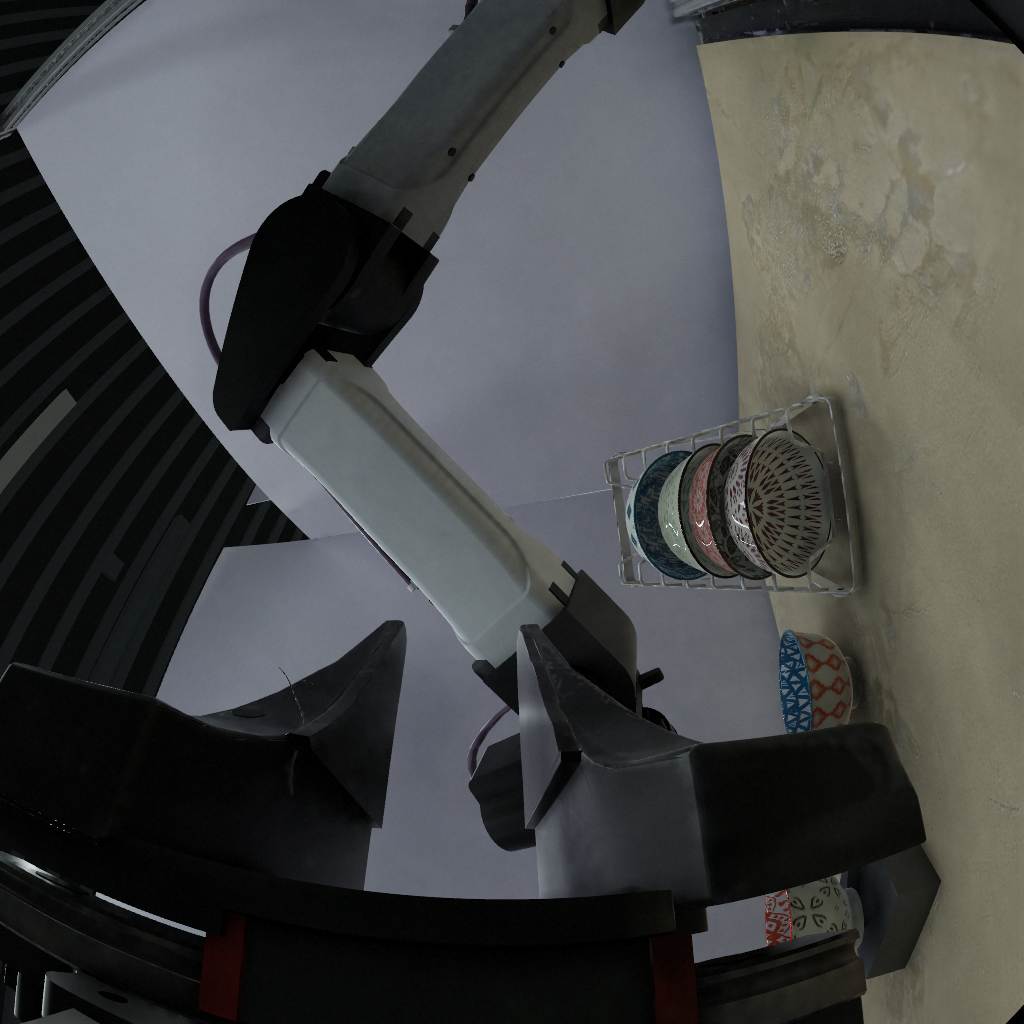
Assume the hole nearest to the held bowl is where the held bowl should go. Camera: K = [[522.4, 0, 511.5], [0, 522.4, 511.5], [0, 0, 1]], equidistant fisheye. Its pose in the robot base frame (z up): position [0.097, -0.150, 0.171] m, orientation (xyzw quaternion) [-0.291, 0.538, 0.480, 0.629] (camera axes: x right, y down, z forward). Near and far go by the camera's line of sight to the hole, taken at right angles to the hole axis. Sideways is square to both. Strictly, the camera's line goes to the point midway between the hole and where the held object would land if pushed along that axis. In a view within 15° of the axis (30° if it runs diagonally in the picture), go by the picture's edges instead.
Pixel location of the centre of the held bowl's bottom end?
(854, 917)
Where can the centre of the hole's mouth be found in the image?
(858, 894)
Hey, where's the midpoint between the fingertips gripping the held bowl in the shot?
(773, 874)
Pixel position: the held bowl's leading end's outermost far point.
(845, 919)
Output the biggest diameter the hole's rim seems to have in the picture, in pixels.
73 px
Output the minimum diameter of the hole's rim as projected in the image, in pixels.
24 px
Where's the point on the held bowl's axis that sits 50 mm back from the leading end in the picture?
(788, 932)
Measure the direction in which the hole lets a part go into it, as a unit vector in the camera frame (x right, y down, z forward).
[0.96, -0.15, -0.25]
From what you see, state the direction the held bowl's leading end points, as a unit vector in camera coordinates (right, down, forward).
[0.95, -0.16, -0.26]
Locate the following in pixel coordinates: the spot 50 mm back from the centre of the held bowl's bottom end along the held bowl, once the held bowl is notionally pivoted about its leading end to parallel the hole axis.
(788, 932)
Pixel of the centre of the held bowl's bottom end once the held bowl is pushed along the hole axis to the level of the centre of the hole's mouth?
(868, 914)
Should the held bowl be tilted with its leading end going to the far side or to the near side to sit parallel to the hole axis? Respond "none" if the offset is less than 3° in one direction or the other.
none
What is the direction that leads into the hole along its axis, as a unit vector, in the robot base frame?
[0.00, 0.00, -1.00]
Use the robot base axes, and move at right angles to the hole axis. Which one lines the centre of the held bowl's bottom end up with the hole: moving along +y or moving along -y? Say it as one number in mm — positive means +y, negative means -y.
+24.3
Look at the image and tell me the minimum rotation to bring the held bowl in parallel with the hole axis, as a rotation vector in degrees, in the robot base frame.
[1, 0, 0]
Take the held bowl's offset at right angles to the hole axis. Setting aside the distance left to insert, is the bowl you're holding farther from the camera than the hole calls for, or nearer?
Nearer
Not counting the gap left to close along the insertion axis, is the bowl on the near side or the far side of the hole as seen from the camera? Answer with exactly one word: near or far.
near
